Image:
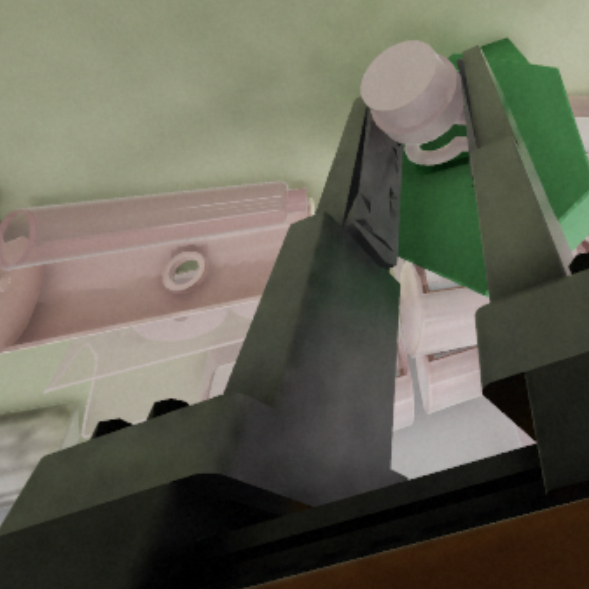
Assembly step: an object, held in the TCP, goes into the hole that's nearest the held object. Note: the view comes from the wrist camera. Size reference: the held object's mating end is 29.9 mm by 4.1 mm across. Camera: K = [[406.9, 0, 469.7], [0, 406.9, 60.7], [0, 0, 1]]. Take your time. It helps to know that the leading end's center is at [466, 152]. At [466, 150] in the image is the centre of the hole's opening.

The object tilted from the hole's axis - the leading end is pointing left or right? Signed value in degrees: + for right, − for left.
+2
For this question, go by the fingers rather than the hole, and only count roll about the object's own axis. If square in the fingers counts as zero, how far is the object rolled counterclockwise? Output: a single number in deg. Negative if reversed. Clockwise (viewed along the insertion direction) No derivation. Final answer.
-6
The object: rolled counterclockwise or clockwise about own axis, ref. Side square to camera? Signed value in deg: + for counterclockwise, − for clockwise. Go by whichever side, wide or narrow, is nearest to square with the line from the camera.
-30
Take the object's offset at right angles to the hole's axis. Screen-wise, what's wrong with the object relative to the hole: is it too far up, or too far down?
It's too far down on the screen.
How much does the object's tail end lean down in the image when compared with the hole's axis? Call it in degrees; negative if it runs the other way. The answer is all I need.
-4
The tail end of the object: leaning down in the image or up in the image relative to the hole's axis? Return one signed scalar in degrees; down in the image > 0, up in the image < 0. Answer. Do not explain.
-4
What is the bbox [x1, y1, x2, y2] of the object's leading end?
[428, 137, 505, 167]
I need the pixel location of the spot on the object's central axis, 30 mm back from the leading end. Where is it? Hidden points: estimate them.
[417, 96]
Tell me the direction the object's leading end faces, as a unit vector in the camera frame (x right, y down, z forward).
[0.37, 0.59, 0.71]
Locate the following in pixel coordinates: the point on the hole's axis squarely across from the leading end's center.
[462, 147]
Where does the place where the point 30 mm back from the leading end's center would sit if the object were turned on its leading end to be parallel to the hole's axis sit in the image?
[420, 103]
